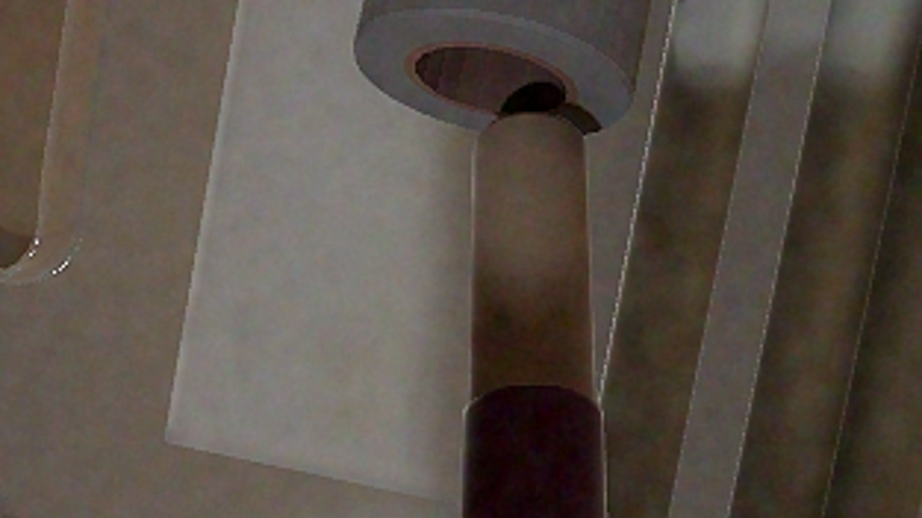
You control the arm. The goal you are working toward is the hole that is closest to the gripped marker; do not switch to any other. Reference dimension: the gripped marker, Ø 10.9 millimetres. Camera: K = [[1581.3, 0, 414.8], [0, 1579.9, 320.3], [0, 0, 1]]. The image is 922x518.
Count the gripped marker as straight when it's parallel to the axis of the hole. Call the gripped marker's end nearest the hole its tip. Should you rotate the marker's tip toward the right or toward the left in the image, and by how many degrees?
Toward the right, 10°
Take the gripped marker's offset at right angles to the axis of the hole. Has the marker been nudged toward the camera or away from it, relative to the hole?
Away from it
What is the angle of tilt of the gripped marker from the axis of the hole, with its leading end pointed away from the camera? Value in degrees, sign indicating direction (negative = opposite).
+16
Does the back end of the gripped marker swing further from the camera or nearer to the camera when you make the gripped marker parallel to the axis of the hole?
further
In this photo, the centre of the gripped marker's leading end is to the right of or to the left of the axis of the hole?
right
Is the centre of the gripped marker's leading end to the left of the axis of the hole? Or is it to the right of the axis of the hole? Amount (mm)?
right, 4.3 mm
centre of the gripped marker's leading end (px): x=529, y=141
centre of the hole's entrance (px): x=490, y=81
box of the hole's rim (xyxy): [415, 46, 567, 113]
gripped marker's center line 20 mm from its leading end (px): x=531, y=344
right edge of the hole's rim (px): x=567, y=97
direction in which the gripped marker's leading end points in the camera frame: [0.03, -0.87, 0.50]
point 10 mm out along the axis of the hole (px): x=467, y=189
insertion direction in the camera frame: [0.20, -0.95, 0.24]
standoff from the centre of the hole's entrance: 4.0 mm
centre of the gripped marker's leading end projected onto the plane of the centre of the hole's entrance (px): x=537, y=99
